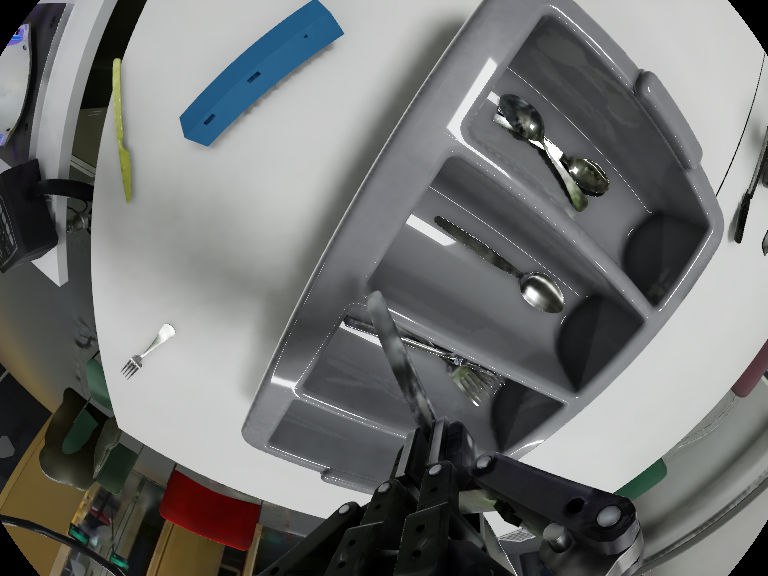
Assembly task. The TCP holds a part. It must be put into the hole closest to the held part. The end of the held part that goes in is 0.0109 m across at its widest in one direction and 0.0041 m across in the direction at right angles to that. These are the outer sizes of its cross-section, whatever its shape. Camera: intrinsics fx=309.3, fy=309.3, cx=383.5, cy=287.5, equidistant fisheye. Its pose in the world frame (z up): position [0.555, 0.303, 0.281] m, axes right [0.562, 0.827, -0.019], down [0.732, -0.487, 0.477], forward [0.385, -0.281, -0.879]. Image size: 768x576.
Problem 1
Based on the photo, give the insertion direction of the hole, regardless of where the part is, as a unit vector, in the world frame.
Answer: [-0.88, 0.00, -0.47]
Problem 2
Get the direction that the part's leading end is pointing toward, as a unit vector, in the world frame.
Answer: [-0.66, -0.03, -0.75]
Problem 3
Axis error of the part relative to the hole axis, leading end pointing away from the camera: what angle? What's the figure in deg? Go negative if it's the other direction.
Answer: 20
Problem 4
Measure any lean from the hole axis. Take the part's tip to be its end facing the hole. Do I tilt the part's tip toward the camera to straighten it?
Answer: Yes.
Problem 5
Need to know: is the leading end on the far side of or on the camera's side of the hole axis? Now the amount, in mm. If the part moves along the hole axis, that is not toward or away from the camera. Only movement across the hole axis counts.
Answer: 0.4 mm to the camera's side
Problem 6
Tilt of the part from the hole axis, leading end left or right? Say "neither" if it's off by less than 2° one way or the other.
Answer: right
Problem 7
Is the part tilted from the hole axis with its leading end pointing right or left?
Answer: right
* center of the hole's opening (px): (253, 77)
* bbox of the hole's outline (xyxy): [246, 71, 261, 83]
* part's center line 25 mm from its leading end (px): (389, 334)
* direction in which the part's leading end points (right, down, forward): [-0.39, -0.83, 0.41]
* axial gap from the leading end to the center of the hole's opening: 191.8 mm
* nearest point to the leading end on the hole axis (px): (371, 295)
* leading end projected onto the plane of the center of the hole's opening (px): (254, 76)
